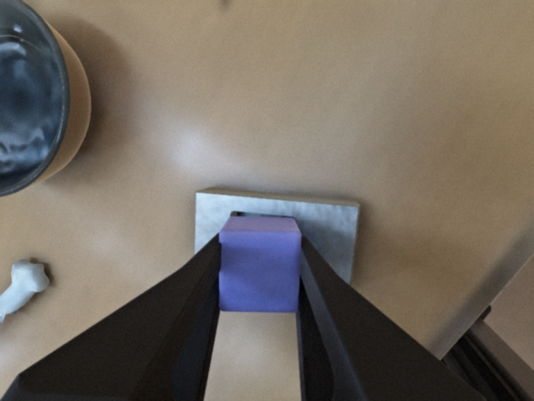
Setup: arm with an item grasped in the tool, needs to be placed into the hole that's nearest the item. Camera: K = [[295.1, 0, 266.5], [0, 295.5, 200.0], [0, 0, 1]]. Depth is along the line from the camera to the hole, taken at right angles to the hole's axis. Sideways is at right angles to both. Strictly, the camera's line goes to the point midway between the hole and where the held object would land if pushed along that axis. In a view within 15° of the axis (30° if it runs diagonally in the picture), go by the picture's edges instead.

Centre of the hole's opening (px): (261, 248)
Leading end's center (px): (260, 250)
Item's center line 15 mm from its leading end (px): (260, 262)
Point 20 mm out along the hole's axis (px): (251, 264)
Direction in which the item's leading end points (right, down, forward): [0.00, -0.14, 0.99]
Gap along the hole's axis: 3.2 mm
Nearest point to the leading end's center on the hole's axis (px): (259, 250)
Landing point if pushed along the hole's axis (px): (262, 248)

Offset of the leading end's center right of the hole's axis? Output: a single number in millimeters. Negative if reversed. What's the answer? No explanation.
0.3

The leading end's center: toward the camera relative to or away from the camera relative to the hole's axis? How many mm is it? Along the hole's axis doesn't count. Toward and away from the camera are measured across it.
Toward, 0.5 mm

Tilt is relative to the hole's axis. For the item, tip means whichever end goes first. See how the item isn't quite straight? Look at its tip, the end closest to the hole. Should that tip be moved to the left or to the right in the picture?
Right

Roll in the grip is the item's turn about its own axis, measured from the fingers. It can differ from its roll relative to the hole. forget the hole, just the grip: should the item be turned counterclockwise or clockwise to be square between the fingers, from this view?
clockwise

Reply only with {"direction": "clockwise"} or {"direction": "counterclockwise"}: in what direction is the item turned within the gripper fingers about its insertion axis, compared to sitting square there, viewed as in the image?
{"direction": "counterclockwise"}

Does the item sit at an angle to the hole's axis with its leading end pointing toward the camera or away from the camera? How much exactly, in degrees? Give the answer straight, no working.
Away, 6°

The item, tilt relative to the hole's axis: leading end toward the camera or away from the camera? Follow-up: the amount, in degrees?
Away, 6°

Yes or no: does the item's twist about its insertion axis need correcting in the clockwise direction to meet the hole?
Yes

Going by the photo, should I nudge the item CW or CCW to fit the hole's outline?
Nudge it 2° CW.
